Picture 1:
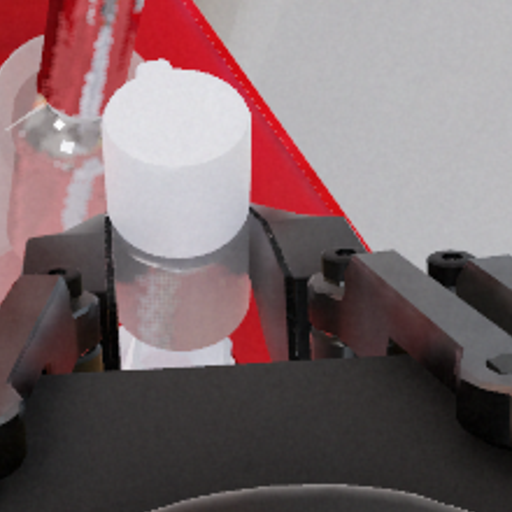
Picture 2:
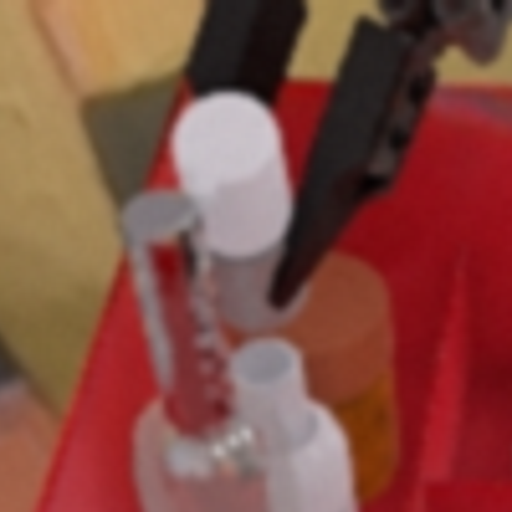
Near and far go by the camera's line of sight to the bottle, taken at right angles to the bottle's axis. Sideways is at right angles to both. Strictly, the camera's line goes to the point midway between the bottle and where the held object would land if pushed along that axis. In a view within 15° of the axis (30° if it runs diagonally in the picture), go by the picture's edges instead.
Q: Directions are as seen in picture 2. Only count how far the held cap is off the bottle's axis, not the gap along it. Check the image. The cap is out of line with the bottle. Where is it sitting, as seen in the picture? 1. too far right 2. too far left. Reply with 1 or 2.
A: 1
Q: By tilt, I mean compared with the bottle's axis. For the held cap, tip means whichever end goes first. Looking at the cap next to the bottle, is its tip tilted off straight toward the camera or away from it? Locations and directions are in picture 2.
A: Its tip is tilted off away from the camera.
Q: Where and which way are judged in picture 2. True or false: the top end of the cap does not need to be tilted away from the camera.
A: False
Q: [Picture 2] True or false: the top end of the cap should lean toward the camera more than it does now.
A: False
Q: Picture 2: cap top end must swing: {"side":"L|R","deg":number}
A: {"side":"R","deg":3}
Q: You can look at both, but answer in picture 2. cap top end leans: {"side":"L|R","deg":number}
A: {"side":"L","deg":3}
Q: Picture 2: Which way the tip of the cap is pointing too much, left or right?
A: It points too much to the right.
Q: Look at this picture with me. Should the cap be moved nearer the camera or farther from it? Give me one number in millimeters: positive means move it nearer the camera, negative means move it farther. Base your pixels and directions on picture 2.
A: -3 mm
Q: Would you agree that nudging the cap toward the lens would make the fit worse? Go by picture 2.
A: Yes
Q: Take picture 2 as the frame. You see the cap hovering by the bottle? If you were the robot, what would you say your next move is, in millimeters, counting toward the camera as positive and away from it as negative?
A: -3 mm
